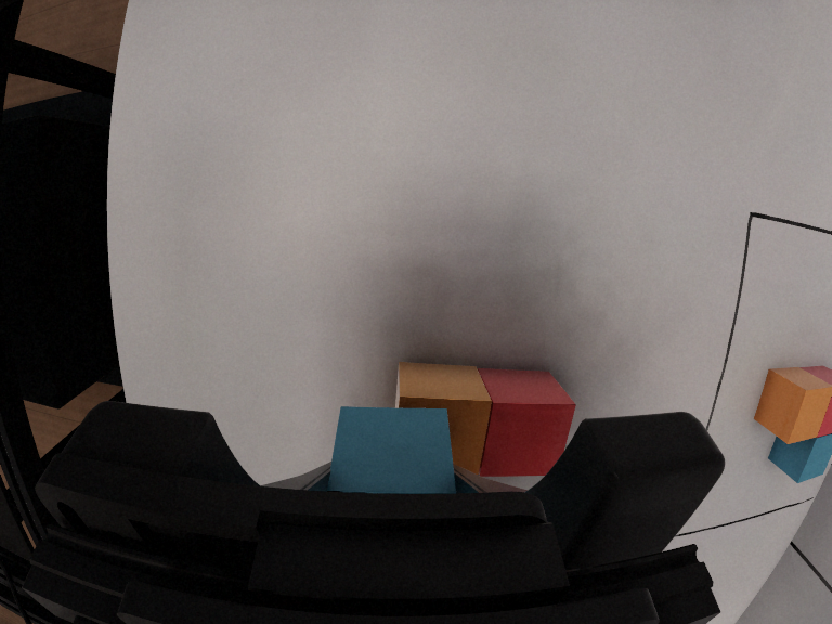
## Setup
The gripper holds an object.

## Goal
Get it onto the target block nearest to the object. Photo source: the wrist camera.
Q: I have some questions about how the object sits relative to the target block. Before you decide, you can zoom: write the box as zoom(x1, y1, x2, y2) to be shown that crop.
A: zoom(260, 230, 620, 590)
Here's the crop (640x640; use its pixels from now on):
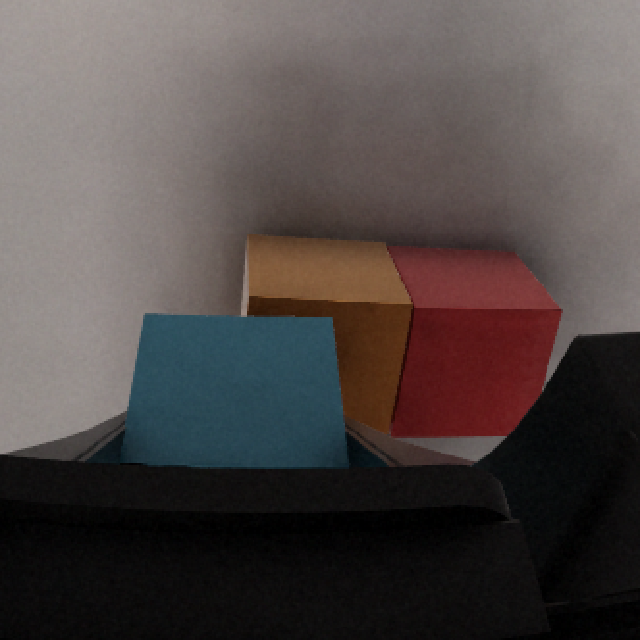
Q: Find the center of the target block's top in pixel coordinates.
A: (322, 370)
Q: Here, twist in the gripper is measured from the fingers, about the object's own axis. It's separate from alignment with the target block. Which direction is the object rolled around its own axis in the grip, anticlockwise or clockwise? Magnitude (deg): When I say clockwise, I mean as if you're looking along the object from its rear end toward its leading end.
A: Anticlockwise, 1 deg
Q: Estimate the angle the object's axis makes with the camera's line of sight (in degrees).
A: 47 deg
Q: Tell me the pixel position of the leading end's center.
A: (237, 379)
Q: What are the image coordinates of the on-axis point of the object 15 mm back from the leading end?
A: (236, 430)
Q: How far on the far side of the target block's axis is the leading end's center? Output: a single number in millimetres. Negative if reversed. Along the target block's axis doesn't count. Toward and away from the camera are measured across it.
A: -9.4
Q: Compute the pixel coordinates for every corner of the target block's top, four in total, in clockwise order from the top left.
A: (247, 294), (413, 303), (389, 436), (236, 431)
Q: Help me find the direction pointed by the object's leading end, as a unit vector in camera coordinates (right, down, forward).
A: [-0.02, -0.49, 0.87]
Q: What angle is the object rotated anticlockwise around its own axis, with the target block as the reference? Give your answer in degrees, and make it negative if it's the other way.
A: 4
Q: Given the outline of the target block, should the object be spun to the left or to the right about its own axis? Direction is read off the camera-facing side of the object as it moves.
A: Right
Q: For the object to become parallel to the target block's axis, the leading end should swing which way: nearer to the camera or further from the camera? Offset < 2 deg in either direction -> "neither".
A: Further
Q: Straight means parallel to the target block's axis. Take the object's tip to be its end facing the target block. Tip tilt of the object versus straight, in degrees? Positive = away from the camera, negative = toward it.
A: -14°
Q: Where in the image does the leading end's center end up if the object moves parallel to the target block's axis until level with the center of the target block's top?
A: (238, 346)
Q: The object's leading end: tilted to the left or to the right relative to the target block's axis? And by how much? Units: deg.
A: Right, 2 deg
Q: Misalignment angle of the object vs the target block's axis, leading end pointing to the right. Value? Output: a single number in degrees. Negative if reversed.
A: 2
